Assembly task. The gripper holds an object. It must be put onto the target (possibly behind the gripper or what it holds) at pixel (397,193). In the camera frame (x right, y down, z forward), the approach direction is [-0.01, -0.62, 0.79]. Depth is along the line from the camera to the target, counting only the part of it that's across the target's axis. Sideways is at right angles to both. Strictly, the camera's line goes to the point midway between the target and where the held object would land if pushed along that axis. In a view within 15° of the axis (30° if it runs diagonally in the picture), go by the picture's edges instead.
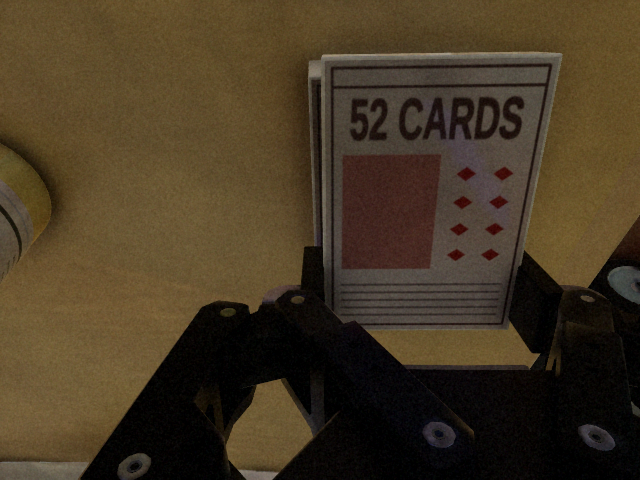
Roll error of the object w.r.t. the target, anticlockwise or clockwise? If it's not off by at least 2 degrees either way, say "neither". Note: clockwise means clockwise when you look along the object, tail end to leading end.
neither
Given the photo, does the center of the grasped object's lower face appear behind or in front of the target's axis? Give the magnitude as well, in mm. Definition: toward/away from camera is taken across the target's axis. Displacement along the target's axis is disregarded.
6.3 mm in front
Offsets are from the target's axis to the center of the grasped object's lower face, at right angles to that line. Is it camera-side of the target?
Yes.
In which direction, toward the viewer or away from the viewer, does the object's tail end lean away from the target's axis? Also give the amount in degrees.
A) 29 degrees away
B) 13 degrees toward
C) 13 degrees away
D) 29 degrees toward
B
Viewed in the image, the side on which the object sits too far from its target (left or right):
Right
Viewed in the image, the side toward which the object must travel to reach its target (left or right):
Left
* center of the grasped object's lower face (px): (416, 193)
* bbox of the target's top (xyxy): [306, 70, 512, 282]
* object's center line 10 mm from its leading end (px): (422, 203)
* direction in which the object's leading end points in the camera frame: [0.01, -0.41, 0.91]
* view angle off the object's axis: 22 degrees
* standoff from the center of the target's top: 12.8 mm
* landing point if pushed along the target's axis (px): (410, 174)
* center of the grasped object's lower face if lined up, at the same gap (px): (402, 212)
